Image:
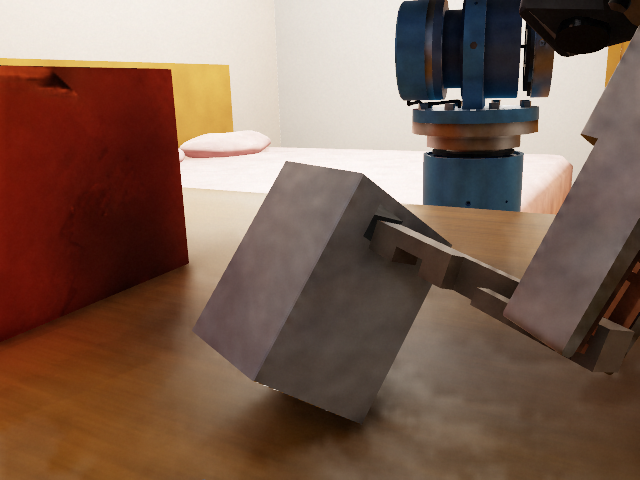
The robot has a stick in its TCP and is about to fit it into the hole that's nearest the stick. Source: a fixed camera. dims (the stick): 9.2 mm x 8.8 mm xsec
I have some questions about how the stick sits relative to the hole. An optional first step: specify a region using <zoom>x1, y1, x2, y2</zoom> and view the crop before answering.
<zoom>330, 140, 500, 310</zoom>
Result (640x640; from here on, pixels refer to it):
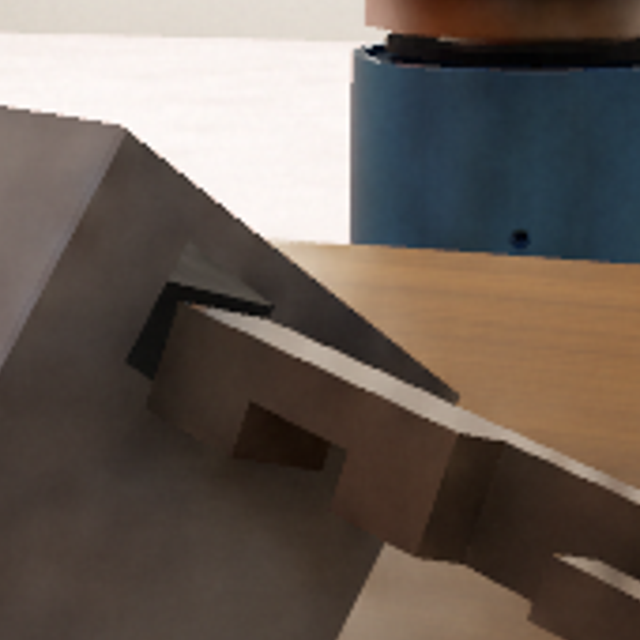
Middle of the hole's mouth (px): (201, 333)
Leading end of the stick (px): (206, 364)
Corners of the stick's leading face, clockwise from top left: (179, 301), (267, 319), (233, 424), (144, 409)
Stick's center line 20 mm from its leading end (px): (377, 449)
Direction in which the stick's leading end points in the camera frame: [-0.51, -0.31, 0.80]
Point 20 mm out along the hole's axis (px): (384, 383)
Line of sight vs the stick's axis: 42°
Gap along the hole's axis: 2.0 mm
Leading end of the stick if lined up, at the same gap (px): (217, 338)
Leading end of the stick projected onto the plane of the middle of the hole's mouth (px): (190, 359)
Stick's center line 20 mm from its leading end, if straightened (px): (392, 417)

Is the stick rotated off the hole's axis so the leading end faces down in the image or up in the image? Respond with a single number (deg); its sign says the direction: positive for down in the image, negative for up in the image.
-7

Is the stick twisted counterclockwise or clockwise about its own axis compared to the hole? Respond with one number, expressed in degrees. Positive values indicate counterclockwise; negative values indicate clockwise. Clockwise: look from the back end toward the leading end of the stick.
19

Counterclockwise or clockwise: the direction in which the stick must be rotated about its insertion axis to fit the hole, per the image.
clockwise

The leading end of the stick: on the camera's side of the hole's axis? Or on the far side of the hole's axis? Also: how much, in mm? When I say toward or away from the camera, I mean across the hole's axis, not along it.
0.4 mm to the camera's side

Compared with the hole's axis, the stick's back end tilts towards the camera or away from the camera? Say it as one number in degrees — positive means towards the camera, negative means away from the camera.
1

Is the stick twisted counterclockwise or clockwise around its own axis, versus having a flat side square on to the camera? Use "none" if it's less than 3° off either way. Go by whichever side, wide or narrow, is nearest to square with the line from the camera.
Counterclockwise
